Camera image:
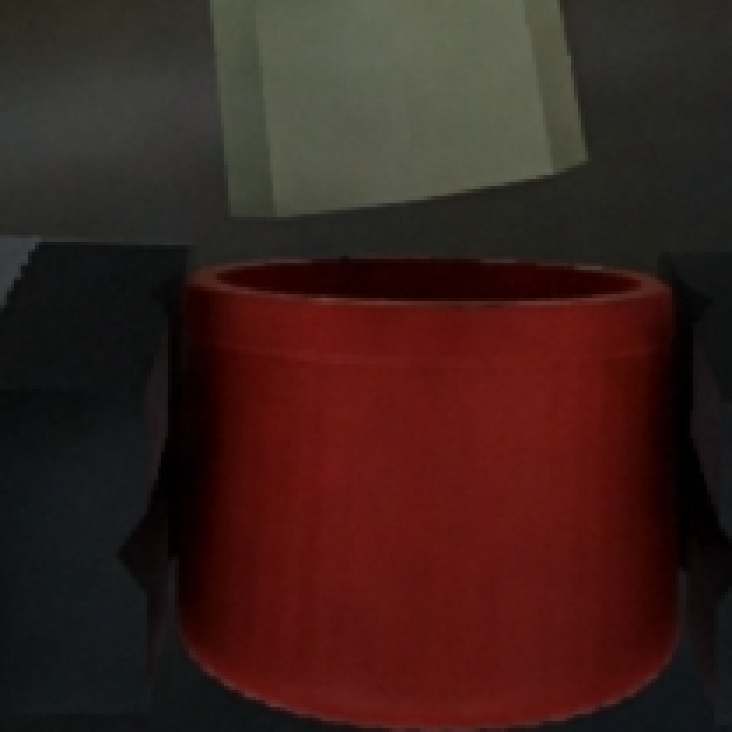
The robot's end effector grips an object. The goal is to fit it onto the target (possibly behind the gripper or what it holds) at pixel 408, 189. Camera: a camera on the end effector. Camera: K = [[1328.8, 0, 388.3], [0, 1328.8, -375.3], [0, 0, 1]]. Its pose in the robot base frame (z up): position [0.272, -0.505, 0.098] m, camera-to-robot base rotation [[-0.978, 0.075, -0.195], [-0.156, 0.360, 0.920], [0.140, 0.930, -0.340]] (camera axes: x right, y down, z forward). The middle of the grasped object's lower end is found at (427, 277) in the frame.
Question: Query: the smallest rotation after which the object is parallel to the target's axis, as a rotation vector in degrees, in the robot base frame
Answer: [0, -9, 0]
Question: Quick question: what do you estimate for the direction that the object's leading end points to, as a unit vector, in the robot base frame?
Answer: [-0.15, -0.01, -0.99]
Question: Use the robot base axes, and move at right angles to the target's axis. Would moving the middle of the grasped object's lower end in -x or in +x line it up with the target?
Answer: -x
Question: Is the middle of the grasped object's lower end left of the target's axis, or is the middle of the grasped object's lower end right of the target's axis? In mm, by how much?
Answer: 0.5 mm right
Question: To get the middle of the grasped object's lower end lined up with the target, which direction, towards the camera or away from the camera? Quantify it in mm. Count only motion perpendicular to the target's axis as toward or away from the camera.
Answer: Hard to tell from this view: probably between 4.0 mm away and 22.0 mm away. I'd look again from closer, or from another side.
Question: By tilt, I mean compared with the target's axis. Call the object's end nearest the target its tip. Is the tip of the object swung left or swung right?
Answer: It's swung right.
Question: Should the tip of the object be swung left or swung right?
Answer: It should be swung left.
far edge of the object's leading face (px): (423, 256)
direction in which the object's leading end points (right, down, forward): [0.01, -0.93, 0.36]
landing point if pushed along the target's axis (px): (416, 196)
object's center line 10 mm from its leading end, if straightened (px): (452, 457)
